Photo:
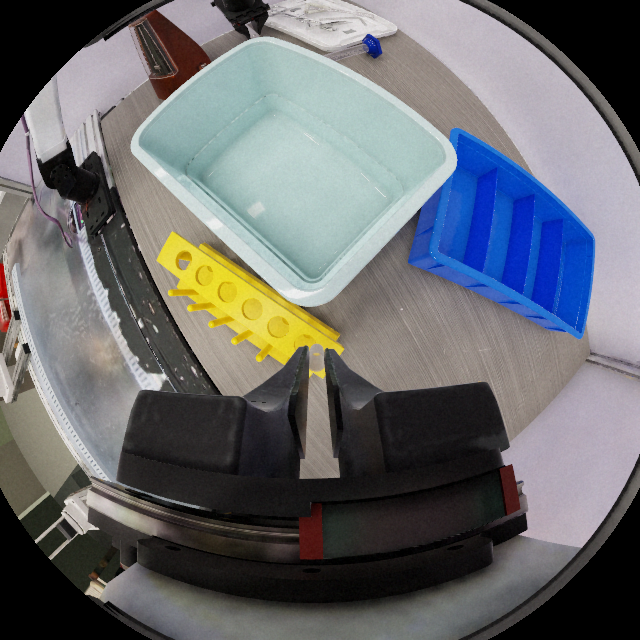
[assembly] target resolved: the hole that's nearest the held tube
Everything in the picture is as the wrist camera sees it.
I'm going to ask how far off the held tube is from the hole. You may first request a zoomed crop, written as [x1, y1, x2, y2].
[270, 310, 370, 410]
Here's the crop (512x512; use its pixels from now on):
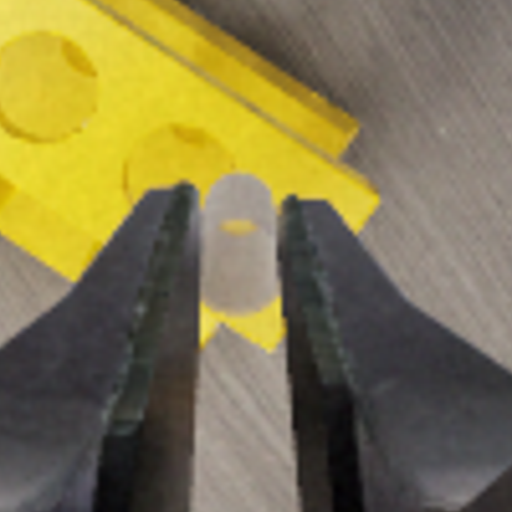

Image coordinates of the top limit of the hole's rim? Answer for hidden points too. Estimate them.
(178, 125)

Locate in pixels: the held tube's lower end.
(239, 202)

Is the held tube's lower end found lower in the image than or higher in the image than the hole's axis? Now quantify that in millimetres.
higher, 1.5 mm

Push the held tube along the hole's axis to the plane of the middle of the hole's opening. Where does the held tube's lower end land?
(241, 173)

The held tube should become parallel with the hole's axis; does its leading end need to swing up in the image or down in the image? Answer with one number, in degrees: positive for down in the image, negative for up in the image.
-8

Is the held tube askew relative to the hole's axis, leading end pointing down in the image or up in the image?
down

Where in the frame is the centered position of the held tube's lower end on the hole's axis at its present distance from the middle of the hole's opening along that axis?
(170, 210)

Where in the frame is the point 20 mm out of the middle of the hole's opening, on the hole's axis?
(172, 204)

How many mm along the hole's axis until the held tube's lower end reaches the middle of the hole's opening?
Can't tell exactly from nearly end-on: roughly 11 to 36 mm. A side view would help.

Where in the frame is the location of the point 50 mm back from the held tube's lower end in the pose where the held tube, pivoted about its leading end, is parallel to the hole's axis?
(234, 286)

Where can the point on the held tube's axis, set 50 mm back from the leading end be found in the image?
(238, 238)

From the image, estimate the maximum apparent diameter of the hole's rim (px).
113 px

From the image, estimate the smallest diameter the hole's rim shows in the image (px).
109 px

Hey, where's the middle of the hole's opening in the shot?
(179, 180)

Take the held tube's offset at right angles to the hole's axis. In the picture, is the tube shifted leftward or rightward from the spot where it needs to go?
It's shifted rightward.

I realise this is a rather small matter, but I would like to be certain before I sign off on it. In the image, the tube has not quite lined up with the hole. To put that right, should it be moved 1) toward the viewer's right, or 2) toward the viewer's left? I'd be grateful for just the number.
2
